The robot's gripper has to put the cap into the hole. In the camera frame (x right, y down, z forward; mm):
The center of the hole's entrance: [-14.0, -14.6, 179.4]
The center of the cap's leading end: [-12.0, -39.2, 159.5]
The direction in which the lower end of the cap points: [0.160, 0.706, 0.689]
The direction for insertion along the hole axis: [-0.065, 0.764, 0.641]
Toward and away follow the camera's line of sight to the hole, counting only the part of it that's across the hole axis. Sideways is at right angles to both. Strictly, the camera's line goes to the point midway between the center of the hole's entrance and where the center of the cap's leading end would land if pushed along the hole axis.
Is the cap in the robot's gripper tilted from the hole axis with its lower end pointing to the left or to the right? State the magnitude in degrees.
right, 13°
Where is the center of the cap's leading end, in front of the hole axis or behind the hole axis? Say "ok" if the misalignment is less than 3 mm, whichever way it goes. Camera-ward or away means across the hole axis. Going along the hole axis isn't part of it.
ok
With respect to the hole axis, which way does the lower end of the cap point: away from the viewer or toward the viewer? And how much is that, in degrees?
away, 4°
